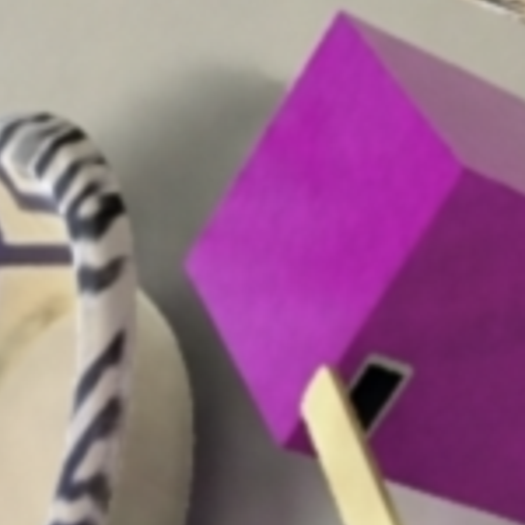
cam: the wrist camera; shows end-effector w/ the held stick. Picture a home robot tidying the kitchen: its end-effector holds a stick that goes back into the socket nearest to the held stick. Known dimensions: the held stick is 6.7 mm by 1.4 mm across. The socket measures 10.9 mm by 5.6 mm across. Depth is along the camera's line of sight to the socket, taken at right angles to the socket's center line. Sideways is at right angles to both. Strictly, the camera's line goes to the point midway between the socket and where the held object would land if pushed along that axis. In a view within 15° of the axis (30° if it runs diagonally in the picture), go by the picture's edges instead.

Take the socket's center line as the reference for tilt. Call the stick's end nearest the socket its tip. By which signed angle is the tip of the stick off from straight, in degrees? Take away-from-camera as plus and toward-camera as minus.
+7.5°
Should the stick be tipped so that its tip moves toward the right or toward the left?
Its tip should move toward the left.
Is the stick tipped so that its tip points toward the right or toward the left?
Its tip points toward the right.
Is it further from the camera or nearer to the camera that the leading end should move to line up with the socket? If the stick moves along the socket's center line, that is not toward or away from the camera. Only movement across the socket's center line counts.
Further
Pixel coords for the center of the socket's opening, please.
(364, 403)
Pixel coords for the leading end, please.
(316, 383)
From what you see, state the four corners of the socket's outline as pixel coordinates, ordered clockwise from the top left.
(369, 362), (405, 375), (359, 443), (323, 431)
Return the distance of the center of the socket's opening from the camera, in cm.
23.9 cm
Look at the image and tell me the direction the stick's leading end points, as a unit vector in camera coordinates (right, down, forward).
[-0.25, -0.51, 0.82]
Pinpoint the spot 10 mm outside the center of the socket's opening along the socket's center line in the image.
(393, 451)
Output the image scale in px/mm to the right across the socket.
8.2
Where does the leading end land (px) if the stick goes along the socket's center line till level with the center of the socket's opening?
(308, 369)
